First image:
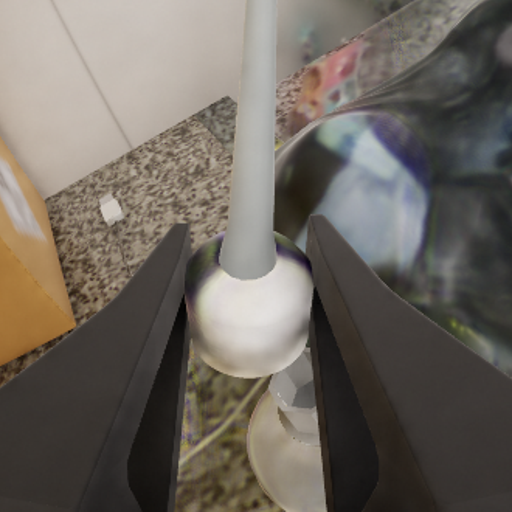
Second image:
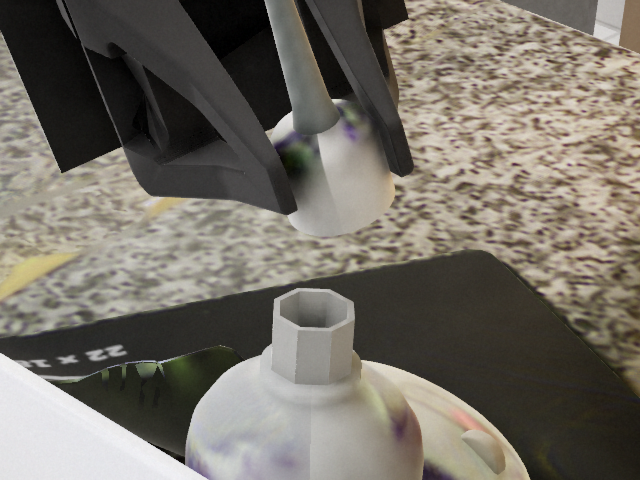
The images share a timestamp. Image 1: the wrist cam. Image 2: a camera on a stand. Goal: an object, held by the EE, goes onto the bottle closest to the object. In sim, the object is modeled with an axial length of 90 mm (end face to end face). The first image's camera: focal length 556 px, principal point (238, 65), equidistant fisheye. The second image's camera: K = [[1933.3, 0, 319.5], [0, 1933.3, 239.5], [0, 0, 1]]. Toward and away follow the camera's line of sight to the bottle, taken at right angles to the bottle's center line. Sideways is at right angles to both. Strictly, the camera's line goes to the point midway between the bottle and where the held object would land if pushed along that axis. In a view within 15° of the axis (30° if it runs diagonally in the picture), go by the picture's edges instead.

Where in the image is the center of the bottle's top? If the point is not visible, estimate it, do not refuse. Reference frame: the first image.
(306, 379)
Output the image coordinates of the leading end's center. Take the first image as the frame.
(249, 328)
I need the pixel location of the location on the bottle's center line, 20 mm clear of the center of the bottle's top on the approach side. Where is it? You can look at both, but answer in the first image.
(283, 340)
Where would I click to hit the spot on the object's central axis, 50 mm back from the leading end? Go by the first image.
(245, 141)
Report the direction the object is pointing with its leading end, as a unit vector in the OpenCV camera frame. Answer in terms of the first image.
[0.02, 0.88, 0.47]
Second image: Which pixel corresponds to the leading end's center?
(341, 201)
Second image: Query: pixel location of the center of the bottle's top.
(314, 308)
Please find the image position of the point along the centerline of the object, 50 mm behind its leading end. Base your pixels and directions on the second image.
(283, 14)
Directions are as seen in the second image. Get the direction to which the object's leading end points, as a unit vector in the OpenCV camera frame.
[0.25, 0.78, 0.58]
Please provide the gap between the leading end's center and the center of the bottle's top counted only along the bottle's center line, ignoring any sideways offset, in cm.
2.75 cm
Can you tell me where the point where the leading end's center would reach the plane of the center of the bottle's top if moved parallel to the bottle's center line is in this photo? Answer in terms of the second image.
(334, 305)
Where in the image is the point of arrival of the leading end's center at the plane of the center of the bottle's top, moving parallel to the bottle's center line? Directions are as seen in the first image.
(286, 384)
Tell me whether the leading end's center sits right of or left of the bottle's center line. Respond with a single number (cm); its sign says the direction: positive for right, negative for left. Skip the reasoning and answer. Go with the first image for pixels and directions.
-0.49
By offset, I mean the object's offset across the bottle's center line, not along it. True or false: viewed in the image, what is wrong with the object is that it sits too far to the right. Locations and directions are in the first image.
False
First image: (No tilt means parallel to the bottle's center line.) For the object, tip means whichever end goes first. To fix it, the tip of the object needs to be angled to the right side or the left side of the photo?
It needs to be angled to the right side.
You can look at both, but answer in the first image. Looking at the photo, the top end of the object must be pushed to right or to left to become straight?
left
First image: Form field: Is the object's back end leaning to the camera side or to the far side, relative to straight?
The back end leans 8° to the camera side.
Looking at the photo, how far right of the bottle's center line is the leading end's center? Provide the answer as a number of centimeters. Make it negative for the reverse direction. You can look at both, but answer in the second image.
0.46
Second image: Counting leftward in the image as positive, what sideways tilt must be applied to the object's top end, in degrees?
-17°
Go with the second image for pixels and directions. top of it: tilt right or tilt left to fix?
right
